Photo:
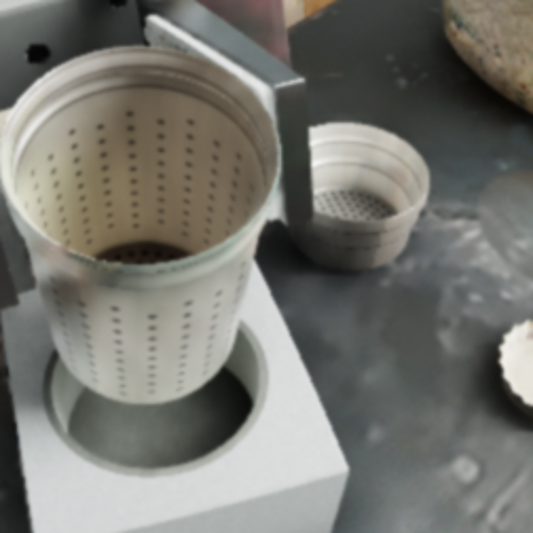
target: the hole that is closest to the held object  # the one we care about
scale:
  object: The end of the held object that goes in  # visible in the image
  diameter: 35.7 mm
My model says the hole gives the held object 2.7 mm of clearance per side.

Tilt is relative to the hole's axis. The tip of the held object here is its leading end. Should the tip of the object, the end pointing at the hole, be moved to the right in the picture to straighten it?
Yes
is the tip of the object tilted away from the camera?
yes
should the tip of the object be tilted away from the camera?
no
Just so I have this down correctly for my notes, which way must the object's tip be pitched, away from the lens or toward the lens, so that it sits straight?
Toward
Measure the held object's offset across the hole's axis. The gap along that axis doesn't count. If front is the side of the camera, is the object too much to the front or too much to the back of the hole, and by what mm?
Too much to the back, 8 mm.
